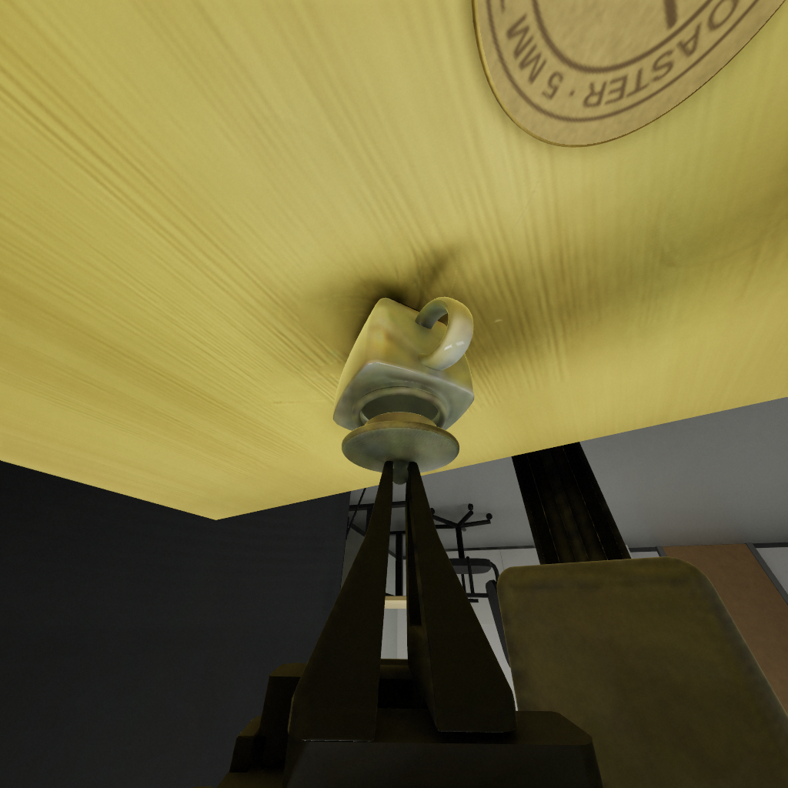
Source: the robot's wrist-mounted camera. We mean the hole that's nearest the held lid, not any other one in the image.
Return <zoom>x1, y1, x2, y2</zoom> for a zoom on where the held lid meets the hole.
<zoom>300, 340, 450, 490</zoom>
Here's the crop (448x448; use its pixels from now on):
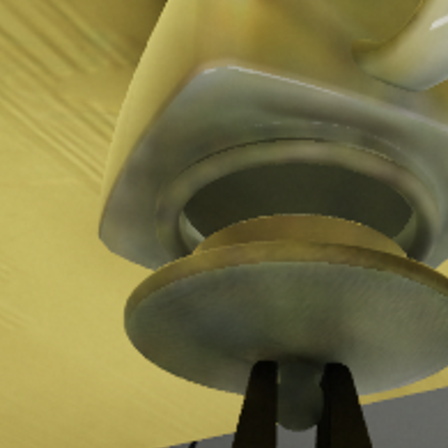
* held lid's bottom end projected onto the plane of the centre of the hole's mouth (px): (299, 246)
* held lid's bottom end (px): (299, 269)
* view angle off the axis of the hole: 56.4°
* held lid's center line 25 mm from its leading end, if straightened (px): (299, 413)
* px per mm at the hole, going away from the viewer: 3.3
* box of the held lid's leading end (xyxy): [189, 212, 409, 315]

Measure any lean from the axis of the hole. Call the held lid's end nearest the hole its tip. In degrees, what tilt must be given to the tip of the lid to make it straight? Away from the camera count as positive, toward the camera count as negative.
+4.3°

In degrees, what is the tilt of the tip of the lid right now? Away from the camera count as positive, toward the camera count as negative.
-4.3°
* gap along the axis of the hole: 4.5 mm
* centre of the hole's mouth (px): (296, 240)

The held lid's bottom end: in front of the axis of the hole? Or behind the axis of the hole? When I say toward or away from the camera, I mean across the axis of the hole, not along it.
behind

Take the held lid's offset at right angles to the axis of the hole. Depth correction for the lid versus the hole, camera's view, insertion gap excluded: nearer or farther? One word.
nearer
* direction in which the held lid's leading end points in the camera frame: [0.02, -0.82, 0.57]
